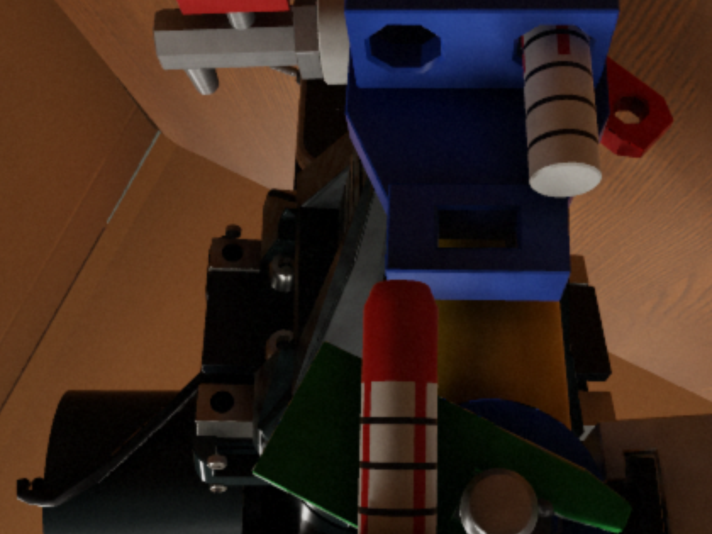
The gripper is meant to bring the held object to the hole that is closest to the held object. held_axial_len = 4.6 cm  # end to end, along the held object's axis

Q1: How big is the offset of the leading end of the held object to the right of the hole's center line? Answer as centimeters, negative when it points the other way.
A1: 0.00

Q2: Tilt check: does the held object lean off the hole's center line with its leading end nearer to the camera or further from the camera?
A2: Nearer

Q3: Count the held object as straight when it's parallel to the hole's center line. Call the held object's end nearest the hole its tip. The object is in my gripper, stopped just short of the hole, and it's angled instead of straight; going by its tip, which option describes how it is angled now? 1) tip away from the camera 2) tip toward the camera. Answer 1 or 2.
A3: 2

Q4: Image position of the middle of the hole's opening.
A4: (405, 49)

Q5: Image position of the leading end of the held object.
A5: (401, 284)

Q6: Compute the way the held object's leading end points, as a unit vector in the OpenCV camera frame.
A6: [0.01, -0.98, 0.19]

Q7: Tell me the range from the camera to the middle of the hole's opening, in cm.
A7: 12.0 cm

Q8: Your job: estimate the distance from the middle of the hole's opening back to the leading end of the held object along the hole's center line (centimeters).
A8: 3.41

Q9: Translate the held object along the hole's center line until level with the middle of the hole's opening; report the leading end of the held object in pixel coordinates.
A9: (405, 49)

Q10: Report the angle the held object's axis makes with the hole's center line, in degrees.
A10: 10.4
